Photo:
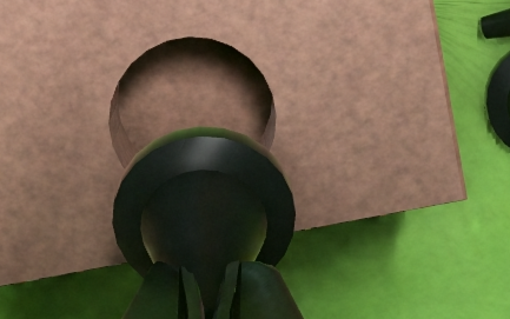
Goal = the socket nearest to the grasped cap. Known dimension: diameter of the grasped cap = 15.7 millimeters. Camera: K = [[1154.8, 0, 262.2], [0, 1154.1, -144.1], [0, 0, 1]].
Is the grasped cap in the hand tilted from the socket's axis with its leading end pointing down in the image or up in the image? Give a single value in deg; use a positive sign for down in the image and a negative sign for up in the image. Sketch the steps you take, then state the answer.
Leading end at (204, 201)
10 mm back along its center line: (202, 270)
If it were straight, that would be at (202, 240)
The difference has a component of 31.2 px down in the image
At about 12.45 px/mm, that's 31.2 / 12.45 = 2.5 mm
Its rear end leans asin(2.5 / 10) = 14° that way, so its leading end points up in the image
=> -14
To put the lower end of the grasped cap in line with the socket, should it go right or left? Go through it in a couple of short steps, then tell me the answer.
Leading end at (204, 201), socket at (192, 120)
Gap along the axis ≈ 22.2 mm
Pushed straight in, it lands at (208, 136)
Its miss has a component of 15.4 px right
Scale that way ≈ 9.32 px/mm
Offset = 15.4 / 9.32 = 1.7 mm
=> Left
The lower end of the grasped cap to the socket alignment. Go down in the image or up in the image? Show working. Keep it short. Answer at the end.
Leading end at (204, 201), socket at (192, 120)
Gap along the axis ≈ 22.2 mm
Pushed straight in, it lands at (208, 136)
Its miss has a component of 16.2 px down in the image
Scale that way ≈ 9.26 px/mm
Offset = 16.2 / 9.26 = 1.7 mm
=> Up
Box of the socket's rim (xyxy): [108, 36, 276, 203]
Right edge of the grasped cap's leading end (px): (293, 200)
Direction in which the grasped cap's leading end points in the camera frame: [-0.03, -0.27, 0.96]
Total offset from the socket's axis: 2.4 mm
